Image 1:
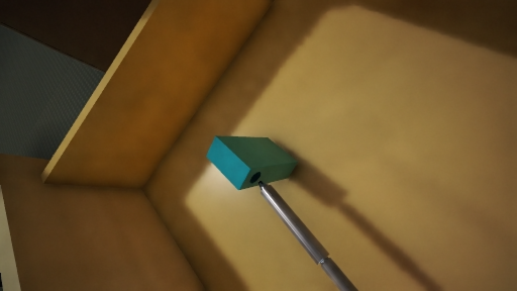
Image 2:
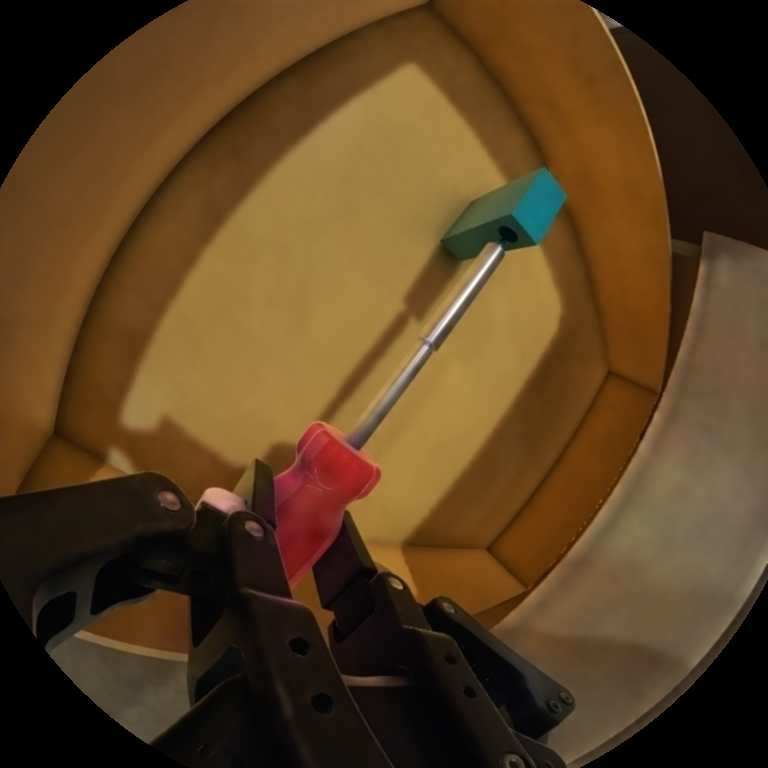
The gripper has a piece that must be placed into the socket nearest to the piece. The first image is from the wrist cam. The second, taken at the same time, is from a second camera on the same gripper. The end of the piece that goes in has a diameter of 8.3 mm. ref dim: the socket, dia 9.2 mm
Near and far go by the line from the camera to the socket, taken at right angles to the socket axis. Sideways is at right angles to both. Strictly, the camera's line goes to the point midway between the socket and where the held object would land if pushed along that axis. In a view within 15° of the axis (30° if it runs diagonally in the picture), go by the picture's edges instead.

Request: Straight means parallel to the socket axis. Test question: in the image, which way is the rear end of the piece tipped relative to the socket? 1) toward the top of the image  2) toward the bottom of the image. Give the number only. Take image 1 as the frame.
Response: 2
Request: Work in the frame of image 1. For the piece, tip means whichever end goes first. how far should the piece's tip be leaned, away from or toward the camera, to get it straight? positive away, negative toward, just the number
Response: -3°
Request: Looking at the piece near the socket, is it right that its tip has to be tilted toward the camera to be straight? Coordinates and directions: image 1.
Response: Yes
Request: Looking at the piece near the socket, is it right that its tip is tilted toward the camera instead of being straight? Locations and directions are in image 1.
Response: No
